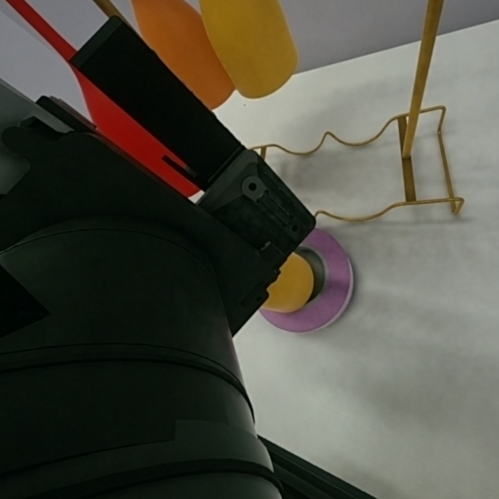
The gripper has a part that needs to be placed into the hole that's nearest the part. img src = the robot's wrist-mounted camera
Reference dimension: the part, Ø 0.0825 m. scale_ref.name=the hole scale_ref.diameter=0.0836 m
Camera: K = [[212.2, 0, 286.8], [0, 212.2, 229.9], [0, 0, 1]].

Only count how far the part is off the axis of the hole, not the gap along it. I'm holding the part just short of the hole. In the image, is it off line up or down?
down
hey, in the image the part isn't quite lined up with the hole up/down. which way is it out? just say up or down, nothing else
down
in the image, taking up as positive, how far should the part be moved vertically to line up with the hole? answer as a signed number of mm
+15 mm
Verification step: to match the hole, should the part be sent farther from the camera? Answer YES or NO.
NO
